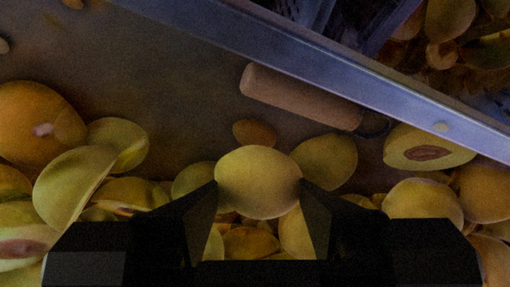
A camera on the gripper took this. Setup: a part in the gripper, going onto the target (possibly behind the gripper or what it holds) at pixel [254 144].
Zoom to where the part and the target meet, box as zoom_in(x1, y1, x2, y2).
zoom_in(170, 100, 320, 250)
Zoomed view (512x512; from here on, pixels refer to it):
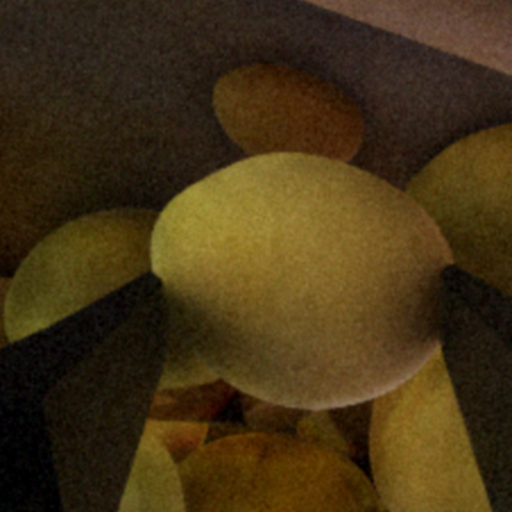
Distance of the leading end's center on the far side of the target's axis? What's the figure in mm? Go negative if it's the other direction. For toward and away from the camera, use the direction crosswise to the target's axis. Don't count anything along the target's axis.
6
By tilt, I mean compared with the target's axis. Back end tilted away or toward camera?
toward
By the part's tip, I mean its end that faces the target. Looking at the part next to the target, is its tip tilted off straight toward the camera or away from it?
Its tip is tilted off away from the camera.
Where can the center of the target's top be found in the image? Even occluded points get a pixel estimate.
[289, 150]
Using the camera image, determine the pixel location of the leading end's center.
[304, 271]
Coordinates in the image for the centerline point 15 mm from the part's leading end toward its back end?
[306, 319]
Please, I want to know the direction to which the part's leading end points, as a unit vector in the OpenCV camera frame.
[-0.01, -0.57, 0.82]
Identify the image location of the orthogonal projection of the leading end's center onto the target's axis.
[292, 256]
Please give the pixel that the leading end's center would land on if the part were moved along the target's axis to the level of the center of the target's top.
[300, 166]
